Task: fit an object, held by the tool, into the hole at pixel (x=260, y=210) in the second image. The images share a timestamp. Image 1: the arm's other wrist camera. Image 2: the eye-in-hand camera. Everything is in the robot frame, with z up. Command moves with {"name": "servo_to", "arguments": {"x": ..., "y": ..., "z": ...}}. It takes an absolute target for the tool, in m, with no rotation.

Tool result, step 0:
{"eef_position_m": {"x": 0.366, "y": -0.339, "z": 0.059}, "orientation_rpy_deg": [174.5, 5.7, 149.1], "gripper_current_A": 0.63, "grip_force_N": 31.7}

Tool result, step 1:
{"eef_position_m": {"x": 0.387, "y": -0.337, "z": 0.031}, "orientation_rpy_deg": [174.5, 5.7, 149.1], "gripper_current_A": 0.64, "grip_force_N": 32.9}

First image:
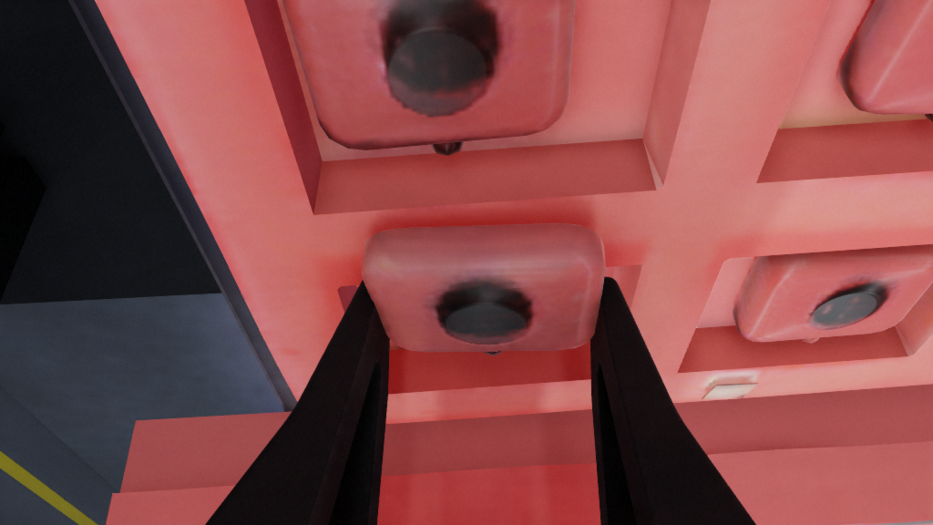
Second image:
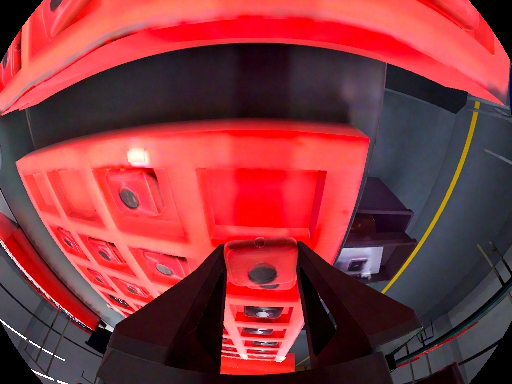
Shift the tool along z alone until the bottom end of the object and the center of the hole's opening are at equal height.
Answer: {"name": "servo_to", "arguments": {"x": 0.387, "y": -0.337, "z": 0.025}}
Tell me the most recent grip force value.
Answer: 32.9 N
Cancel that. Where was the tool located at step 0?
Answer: {"x": 0.366, "y": -0.339, "z": 0.059}
